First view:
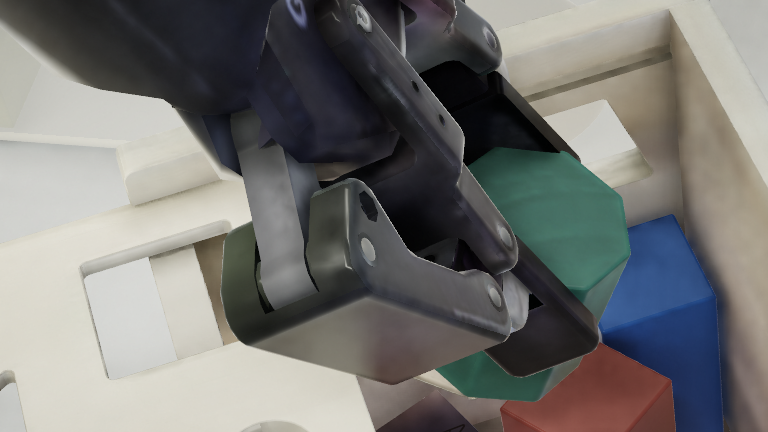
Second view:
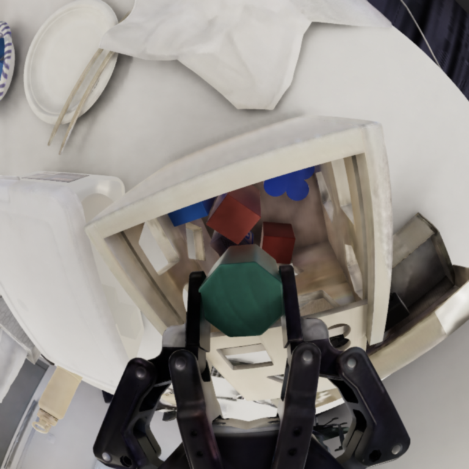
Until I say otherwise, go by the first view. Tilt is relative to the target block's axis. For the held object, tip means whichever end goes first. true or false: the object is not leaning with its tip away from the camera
false
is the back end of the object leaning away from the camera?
no
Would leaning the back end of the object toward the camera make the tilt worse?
Yes
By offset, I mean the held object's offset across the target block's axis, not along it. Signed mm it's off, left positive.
19 mm
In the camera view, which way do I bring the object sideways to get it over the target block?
To the right
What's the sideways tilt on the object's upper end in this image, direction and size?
Right, 20°
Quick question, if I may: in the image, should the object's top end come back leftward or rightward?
It should come back 20° leftward.
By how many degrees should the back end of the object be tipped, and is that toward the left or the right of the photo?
20°, toward the left.
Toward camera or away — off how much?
9 mm toward the camera.
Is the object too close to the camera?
Yes.
